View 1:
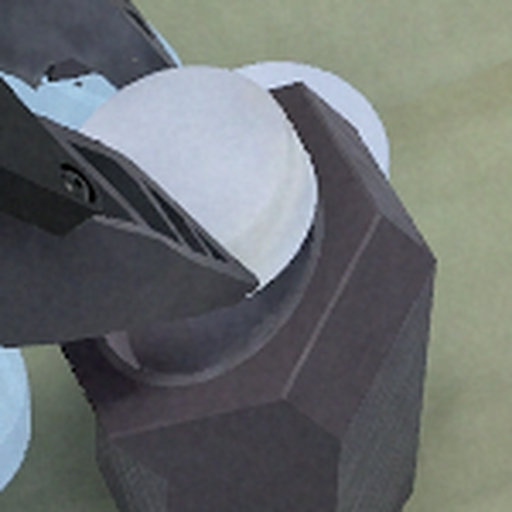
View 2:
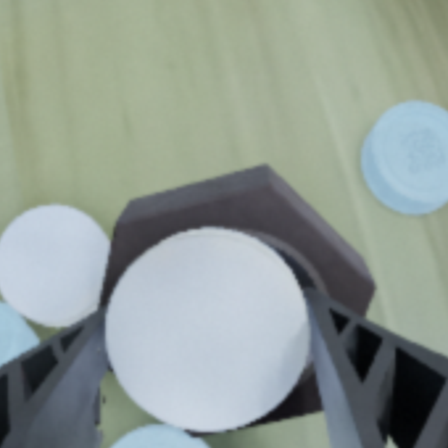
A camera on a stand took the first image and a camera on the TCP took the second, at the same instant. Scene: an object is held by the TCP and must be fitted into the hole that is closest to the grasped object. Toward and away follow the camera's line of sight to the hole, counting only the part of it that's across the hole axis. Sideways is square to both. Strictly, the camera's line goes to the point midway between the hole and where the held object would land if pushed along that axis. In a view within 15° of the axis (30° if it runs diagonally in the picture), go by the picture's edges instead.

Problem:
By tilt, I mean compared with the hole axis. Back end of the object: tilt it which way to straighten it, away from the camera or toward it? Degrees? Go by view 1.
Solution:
Away from the camera, 7°

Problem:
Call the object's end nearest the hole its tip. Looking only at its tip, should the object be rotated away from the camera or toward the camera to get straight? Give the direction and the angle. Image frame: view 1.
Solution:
Toward the camera, 7°

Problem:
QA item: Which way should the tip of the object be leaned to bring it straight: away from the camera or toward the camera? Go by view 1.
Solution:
The tip should be leaned 7° toward the camera.

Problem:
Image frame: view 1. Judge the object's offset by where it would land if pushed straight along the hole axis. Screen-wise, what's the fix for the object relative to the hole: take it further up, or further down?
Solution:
Take it further down on the screen.

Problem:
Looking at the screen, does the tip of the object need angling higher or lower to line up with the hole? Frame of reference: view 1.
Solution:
Higher

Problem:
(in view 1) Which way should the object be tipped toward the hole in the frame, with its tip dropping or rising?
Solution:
rising
